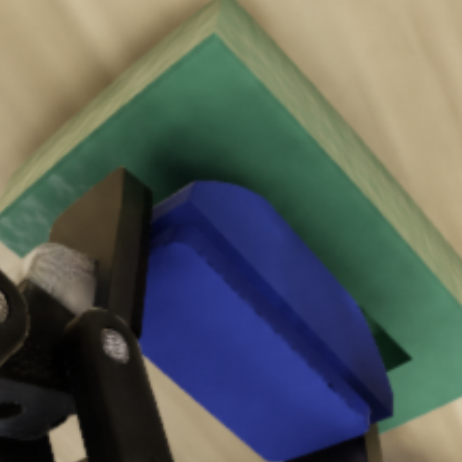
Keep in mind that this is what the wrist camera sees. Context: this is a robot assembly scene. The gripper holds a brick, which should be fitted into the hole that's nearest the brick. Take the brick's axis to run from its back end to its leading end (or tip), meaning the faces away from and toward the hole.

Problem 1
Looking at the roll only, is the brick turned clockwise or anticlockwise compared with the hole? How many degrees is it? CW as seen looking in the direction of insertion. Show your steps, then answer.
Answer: Across its leading end, its midline runs from (192, 223) to (304, 338)
Matched to the hole, that would run from (190, 224) to (306, 337)
So it's rolled about 2° clockwise
Answer: 2° clockwise

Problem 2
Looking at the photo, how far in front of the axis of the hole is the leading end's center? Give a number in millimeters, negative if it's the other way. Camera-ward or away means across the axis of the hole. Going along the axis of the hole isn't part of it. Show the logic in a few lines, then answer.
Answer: Leading end at (251, 284), hole at (277, 313)
Gap along the axis ≈ 4.8 mm
Pushed straight in, it lands at (252, 269)
Its miss has a component of 42.7 px toward the viewer
Scale that way ≈ 3.3 px/mm
Offset = 42.7 / 3.3 = 12.9 mm
Answer: 12.9

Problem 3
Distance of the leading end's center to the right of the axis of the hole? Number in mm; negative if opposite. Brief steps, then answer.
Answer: Leading end at (251, 284), hole at (277, 313)
Gap along the axis ≈ 4.8 mm
Pushed straight in, it lands at (252, 269)
Its miss has a component of 27.5 px to the left
Scale that way ≈ 4.5 px/mm
Offset = 27.5 / 4.5 = 6.1 mm
Answer: -6.1

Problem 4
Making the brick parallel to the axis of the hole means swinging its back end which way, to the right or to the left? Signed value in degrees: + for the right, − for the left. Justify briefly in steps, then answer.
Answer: Leading end at (251, 284)
20 mm back along its center line: (236, 352)
If it were straight, that would be at (245, 353)
The difference has a component of 8.7 px to the left
At about 5.19 px/mm, that's 8.7 / 5.19 = 1.7 mm
Its back end leans asin(1.7 / 20) = 5° that way, so its leading end points to the right
Answer: 5
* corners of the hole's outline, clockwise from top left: (126, 262), (237, 184), (413, 359), (306, 410)
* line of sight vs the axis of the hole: 44°
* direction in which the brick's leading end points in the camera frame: [0.15, -0.65, 0.74]
